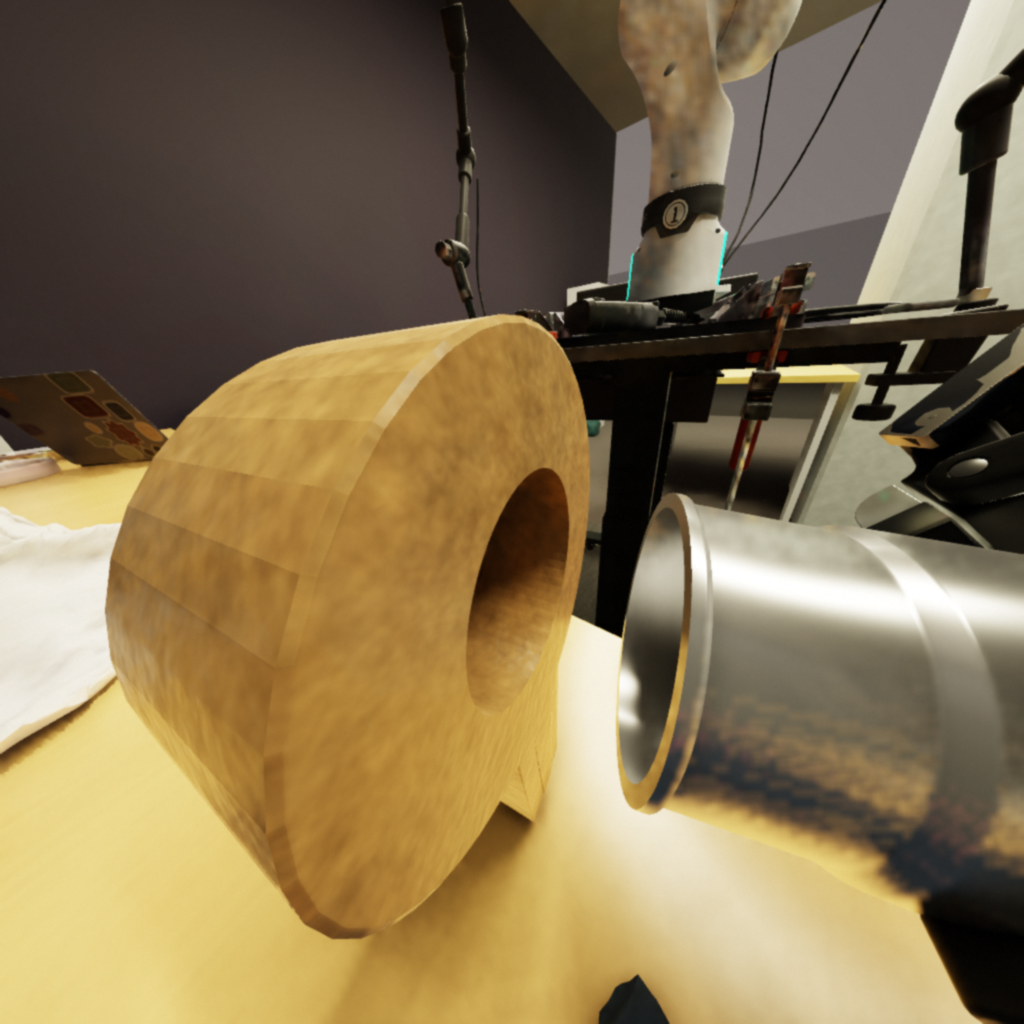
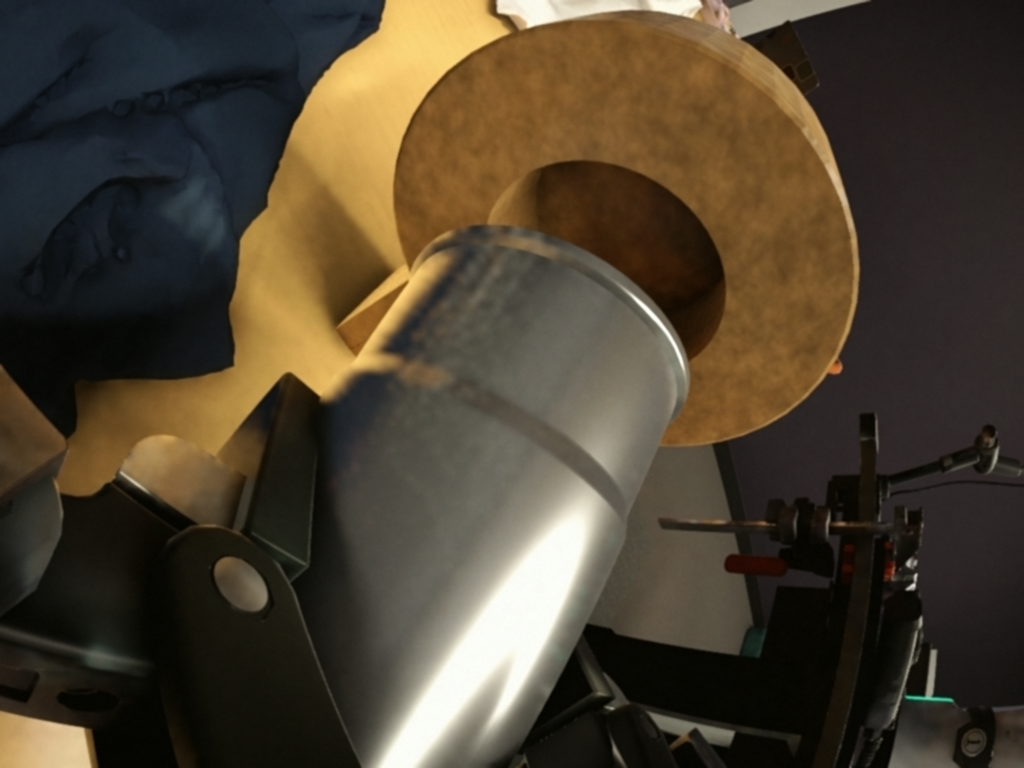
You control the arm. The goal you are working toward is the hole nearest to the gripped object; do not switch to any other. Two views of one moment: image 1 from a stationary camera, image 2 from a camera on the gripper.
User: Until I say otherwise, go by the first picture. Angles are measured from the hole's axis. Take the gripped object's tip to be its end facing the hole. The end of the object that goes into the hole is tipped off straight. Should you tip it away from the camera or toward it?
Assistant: away
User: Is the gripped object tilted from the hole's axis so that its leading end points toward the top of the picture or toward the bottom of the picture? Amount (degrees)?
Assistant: Down, 1 degree
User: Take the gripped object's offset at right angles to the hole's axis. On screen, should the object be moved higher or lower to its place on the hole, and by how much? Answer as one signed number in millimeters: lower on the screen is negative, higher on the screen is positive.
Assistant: +2.6 mm
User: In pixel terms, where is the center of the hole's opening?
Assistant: [534, 584]
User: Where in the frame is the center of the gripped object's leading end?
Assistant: [642, 627]
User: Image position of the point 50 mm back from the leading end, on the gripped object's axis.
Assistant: [963, 713]
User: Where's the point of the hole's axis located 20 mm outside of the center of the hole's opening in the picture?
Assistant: [616, 607]
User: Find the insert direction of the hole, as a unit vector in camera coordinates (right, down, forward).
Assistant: [-0.89, -0.15, 0.43]
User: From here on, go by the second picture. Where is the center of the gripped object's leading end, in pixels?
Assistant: [541, 347]
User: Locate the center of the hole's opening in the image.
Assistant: [597, 281]
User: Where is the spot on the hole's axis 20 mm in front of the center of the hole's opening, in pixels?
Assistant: [564, 335]
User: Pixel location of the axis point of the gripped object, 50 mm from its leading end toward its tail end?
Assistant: [405, 586]
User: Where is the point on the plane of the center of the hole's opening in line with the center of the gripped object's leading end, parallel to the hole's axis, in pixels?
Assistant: [587, 275]
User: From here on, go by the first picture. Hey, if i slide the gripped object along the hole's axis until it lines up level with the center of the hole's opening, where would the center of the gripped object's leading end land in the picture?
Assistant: [530, 595]
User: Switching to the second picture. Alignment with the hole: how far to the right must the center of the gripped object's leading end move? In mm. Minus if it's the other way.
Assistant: 2.7
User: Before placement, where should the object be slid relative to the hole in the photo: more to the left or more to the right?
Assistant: It should be slid more to the right.
